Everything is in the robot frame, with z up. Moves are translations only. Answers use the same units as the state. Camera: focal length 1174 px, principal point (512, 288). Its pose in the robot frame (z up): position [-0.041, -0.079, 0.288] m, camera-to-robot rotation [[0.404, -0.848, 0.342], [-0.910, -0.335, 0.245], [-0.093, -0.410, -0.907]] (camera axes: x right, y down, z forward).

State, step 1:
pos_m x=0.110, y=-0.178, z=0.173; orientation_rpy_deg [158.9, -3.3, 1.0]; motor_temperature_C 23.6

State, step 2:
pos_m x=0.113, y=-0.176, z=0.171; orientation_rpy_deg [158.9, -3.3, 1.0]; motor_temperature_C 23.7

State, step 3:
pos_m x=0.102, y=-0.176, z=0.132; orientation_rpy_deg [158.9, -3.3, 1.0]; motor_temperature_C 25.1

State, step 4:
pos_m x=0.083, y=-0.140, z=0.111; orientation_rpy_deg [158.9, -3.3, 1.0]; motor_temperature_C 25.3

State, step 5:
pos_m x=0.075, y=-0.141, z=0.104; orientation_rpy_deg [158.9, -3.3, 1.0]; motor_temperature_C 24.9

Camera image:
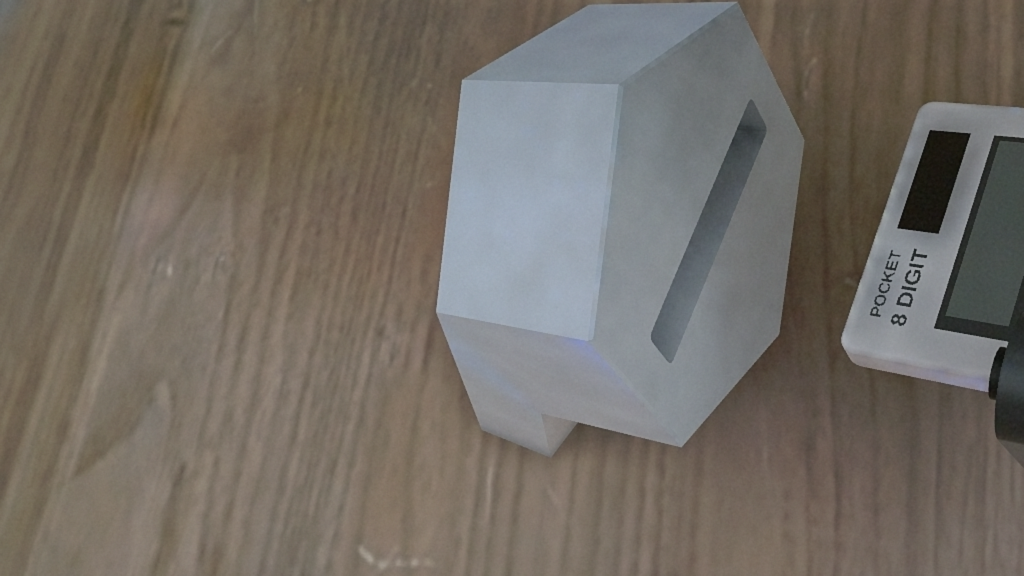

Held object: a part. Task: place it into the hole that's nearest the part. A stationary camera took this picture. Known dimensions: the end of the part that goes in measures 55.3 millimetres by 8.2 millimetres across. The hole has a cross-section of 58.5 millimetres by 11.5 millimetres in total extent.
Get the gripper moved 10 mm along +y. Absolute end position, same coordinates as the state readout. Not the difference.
x=0.075, y=-0.131, z=0.104
